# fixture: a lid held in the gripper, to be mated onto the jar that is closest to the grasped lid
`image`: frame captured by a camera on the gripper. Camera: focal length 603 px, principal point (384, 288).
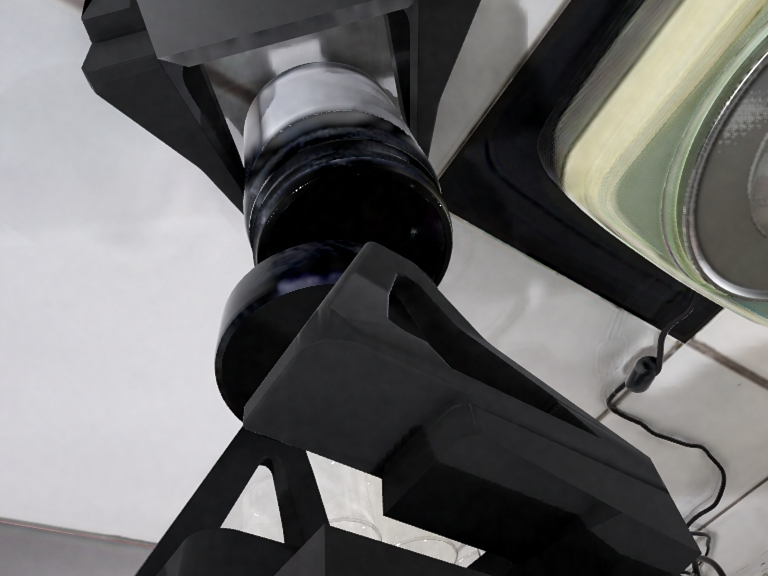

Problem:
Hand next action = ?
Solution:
Swing the lid's back end 6 degrees right, pivoting on its leading end. Shift the lid 11.5 mm right and 15.7 mm to the near side. Then guide it straight on.
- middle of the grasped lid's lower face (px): (336, 334)
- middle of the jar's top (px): (358, 258)
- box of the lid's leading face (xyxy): [220, 239, 447, 411]
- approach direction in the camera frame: [-0.19, -0.58, 0.79]
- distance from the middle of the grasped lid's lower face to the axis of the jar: 19.5 mm
